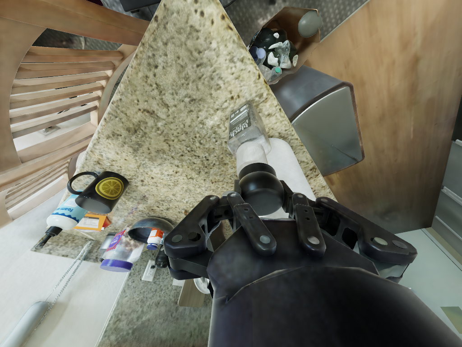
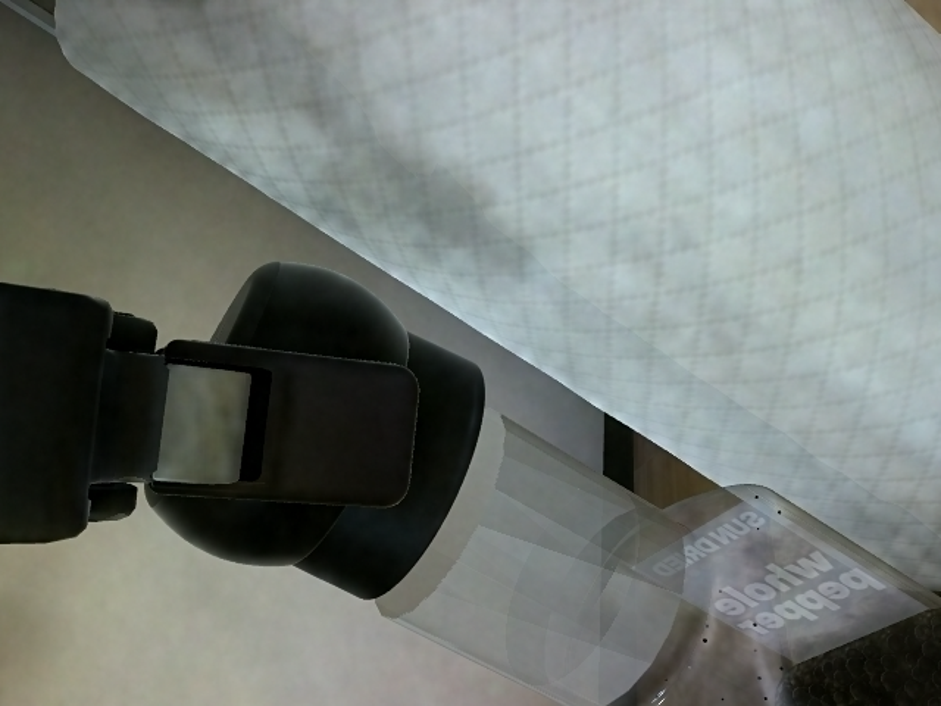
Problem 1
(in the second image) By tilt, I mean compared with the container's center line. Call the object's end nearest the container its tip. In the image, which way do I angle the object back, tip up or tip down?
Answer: Tip down
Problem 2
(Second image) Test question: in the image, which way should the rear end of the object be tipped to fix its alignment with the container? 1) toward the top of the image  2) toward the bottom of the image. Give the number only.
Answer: 1
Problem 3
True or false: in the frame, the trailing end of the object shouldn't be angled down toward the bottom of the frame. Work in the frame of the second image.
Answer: True
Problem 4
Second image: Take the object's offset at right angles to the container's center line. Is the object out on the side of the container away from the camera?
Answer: Yes
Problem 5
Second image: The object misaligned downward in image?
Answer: No
